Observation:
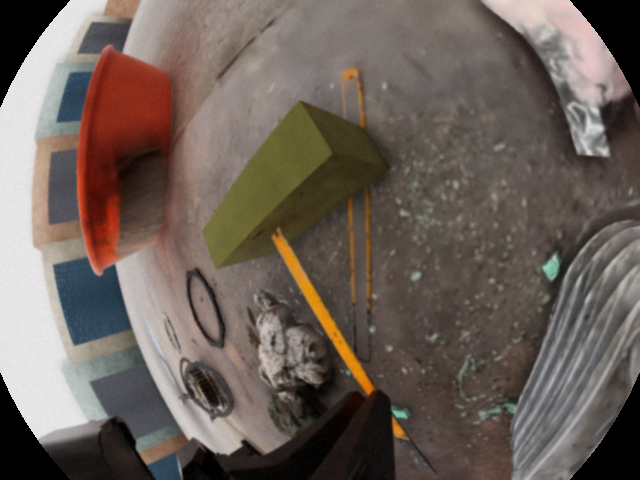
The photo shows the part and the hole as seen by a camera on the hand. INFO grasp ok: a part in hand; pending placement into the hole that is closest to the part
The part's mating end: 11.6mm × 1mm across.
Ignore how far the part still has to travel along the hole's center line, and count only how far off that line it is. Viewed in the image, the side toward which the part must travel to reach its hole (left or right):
Left

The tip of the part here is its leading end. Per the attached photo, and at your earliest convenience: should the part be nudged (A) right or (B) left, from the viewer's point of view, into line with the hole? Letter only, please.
B

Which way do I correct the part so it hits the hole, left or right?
left

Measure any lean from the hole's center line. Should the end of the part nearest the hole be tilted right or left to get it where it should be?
right

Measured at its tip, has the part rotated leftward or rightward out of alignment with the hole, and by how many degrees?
Leftward, 5°
